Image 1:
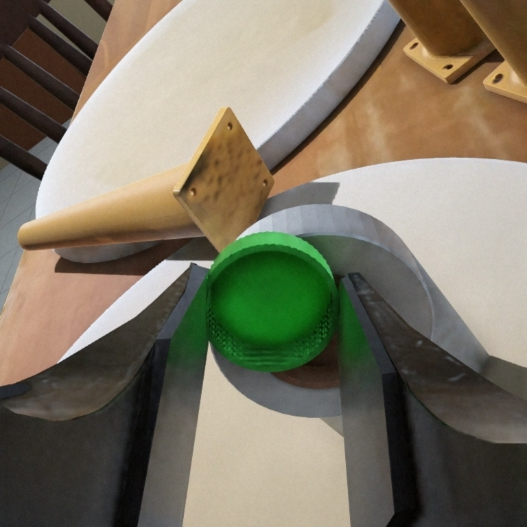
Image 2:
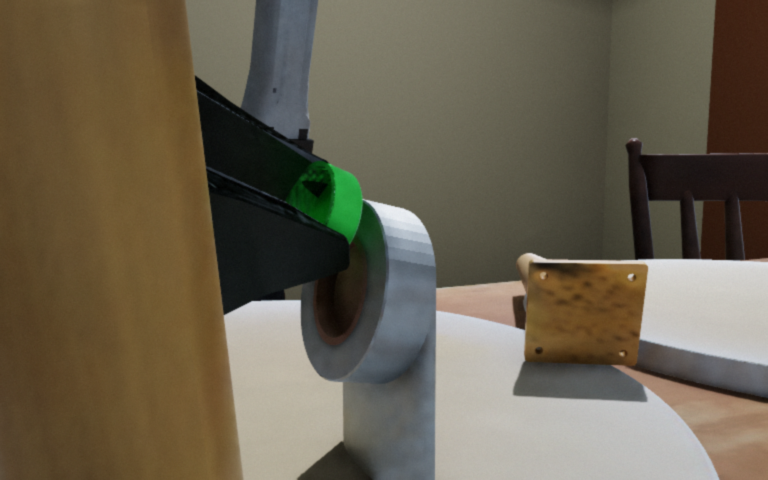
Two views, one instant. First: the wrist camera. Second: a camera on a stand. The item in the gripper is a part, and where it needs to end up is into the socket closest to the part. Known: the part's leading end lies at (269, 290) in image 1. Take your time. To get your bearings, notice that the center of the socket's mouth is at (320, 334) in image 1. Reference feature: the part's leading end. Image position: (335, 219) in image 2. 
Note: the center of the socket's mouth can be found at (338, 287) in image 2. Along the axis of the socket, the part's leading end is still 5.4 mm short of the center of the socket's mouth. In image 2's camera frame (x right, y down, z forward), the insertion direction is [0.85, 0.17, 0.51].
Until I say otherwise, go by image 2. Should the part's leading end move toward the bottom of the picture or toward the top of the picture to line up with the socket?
down
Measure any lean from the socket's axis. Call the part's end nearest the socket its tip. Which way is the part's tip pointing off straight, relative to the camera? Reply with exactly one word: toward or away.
away
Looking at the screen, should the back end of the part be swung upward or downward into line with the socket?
downward
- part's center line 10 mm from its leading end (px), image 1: (269, 307)
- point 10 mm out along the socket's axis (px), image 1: (324, 356)
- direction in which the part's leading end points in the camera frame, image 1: [0.00, -0.36, 0.93]
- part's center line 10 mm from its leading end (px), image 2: (310, 210)
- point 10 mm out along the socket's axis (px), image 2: (311, 283)
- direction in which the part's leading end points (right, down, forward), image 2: [0.78, 0.27, 0.57]
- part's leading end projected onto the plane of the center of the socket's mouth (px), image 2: (349, 222)
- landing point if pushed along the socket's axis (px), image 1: (269, 279)
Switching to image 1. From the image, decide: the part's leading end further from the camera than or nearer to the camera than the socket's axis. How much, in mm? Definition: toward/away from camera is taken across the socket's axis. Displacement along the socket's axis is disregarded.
18.6 mm nearer
